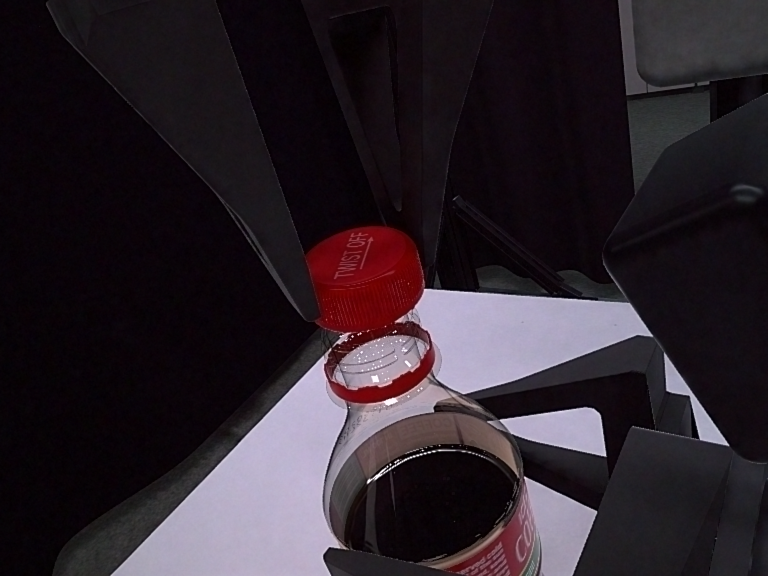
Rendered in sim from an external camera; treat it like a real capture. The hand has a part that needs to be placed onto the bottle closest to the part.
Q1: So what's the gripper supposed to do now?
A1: Tilt the part's upper end 3° to the left and 7° away from the viewer, pivoting on its bottom. Move the part 2 mm to the left and 2 mm away from the viewer. Then push it straight on.
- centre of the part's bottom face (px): [366, 295]
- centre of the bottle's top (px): [364, 318]
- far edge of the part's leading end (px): [356, 267]
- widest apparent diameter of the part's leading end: 118 px
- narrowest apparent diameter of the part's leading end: 66 px
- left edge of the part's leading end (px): [310, 313]
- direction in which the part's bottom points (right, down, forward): [0.21, 0.80, 0.56]
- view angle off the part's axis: 56°
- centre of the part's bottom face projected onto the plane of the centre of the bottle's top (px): [374, 318]
